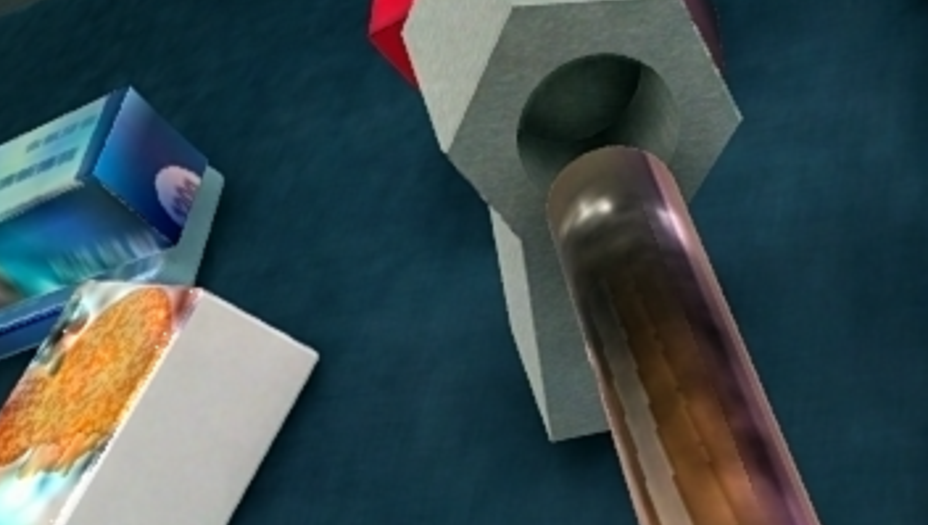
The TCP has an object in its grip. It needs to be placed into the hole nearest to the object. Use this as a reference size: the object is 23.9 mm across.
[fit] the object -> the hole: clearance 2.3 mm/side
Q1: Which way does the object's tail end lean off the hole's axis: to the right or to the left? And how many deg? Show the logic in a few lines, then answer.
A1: Leading end at [611, 201]
50 mm back along its center line: [684, 404]
If it were straight, that would be at [704, 394]
The difference has a component of 22.1 px to the left
At about 6.51 px/mm, that's 22.1 / 6.51 = 3.4 mm
Its tail end leans asin(3.4 / 50) = 4° that way, so its leading end points to the right
So: 4° left

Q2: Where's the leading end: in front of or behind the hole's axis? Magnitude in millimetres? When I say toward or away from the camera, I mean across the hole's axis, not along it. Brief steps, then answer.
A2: Leading end at [611, 201], hole at [600, 136]
Gap along the axis ≈ 2.1 mm
Pushed straight in, it lands at [608, 194]
Its miss has a component of 55.3 px away from the viewer
Scale that way ≈ 5.02 px/mm
Offset = 55.3 / 5.02 = 11.0 mm
So: 11.0 mm behind
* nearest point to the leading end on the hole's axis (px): [603, 143]
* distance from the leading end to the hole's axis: 11.5 mm
